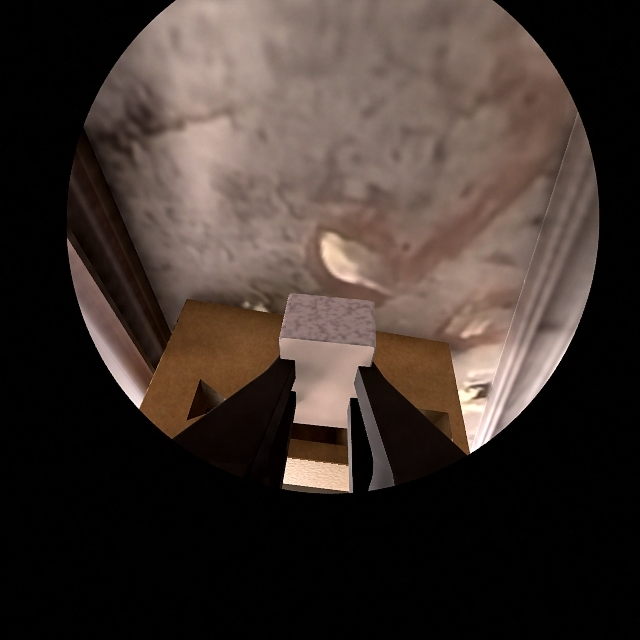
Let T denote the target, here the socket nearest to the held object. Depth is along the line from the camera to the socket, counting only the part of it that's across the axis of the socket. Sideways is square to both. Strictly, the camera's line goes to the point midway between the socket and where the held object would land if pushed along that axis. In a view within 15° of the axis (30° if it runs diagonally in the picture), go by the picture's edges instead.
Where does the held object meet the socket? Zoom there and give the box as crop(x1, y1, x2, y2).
crop(210, 280, 420, 490)
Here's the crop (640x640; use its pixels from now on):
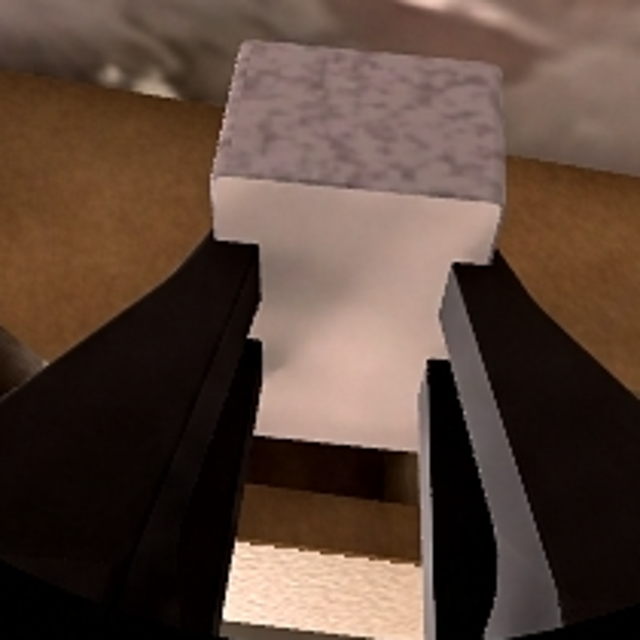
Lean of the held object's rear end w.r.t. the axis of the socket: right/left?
Left
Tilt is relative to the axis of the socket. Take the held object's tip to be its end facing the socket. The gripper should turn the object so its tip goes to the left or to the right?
So the tip goes to the left.
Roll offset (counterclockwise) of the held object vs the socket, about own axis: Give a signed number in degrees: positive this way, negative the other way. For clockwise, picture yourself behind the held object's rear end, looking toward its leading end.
-1.2
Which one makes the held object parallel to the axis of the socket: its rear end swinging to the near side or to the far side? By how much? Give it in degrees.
Near side, 2.1 degrees
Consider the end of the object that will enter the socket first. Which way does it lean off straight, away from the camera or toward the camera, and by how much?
Toward the camera, 2.1°
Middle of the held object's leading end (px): (338, 381)
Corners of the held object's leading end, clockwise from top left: (247, 313), (440, 332), (437, 456), (227, 433)
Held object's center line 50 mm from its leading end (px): (360, 162)
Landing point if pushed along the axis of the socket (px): (323, 414)
